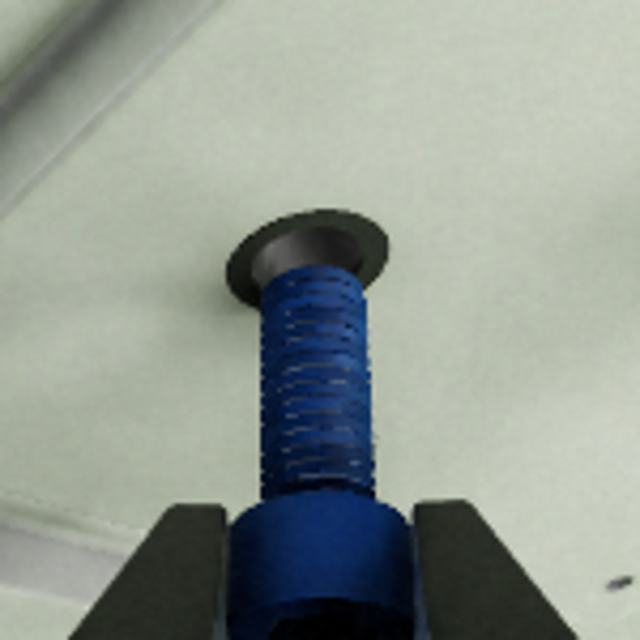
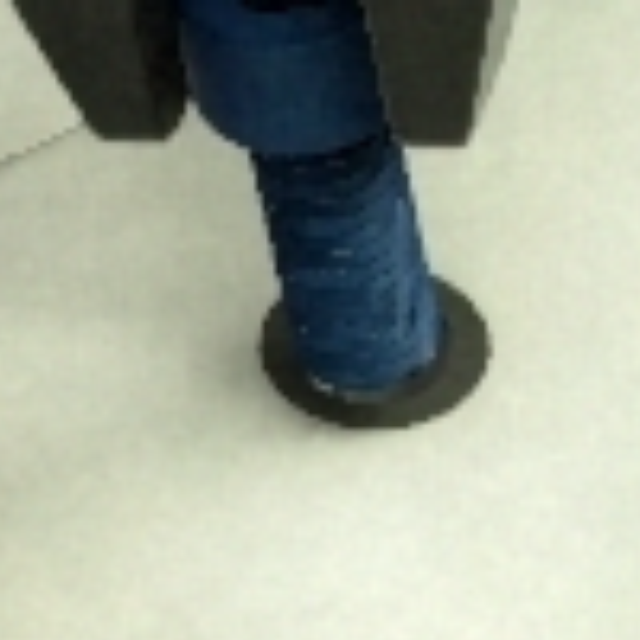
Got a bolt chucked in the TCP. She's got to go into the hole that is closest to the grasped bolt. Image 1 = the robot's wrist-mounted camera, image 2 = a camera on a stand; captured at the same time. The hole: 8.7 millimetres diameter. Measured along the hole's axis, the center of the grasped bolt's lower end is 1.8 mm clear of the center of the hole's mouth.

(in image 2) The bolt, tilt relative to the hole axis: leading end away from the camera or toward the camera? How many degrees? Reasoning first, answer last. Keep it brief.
If it were straight, the bolt would be seen about 44° from end-on
It's seen about 46° from end-on
Its tail end leans 46 - 44 = 2° away from the camera, so its leading end points toward the camera
So: toward, 2 degrees
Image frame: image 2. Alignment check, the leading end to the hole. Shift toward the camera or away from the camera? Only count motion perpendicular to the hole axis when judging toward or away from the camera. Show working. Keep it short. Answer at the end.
Image 2: leading end at (369, 345), hole at (374, 345)
Image 1: leading end at (313, 296), hole at (308, 264)
Let g be the gap along the axis, d the offset away from image 2's camera, and s the offset to the right in image 2
s ≈ -0.3 mm
In image 2 it looks 0.0 mm out along the axis: 0.69 g + 0.72 d = 0.0
In image 1 it looks 2.5 mm out along the axis: 0.8 g - 0.6 d - 0.02 s = 2.5
Solving: g = 1.8 mm, d = -1.7 mm
So: away
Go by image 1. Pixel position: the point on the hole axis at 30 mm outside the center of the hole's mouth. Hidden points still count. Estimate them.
(399, 614)
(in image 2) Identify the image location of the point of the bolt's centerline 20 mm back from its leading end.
(310, 80)
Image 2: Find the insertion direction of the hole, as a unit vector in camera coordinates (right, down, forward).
[-0.03, 0.62, 0.78]
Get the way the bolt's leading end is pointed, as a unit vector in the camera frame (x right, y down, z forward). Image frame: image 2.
[0.15, 0.64, 0.76]
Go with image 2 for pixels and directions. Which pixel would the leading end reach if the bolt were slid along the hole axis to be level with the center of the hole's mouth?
(368, 368)
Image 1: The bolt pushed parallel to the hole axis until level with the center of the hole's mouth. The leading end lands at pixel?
(308, 278)
